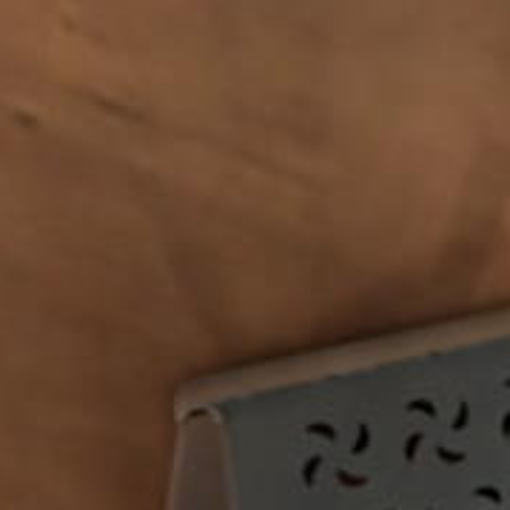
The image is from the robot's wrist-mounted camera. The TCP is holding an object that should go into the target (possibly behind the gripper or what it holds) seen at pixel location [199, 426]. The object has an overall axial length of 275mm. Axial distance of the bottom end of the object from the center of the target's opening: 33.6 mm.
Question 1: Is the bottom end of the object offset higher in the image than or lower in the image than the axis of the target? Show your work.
Leading end at (202, 432), target at (199, 426)
Gap along the axis ≈ 33.6 mm
Pushed straight in, it lands at (200, 415)
Its miss has a component of 11.4 px toward the top of the picture
Scale that way ≈ 2.66 px/mm
Offset = 11.4 / 2.66 = 4.3 mm
Answer: higher
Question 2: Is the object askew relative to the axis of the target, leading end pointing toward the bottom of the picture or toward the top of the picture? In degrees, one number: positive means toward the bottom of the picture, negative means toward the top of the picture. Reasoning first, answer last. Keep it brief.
Leading end at (202, 432)
50 mm back along its center line: (201, 464)
If it were straight, that would be at (206, 465)
The difference has a component of 1.7 px toward the top of the picture
At about 3.42 px/mm, that's 1.7 / 3.42 = 0.5 mm
Its rear end leans asin(0.5 / 50) = 1° that way, so its leading end points toward the bottom of the picture
Answer: 1
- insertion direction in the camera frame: [-0.02, -0.18, 0.98]
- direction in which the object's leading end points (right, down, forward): [0.01, -0.17, 0.99]
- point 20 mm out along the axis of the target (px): (200, 437)
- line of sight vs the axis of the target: 11°
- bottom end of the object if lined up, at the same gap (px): (201, 445)
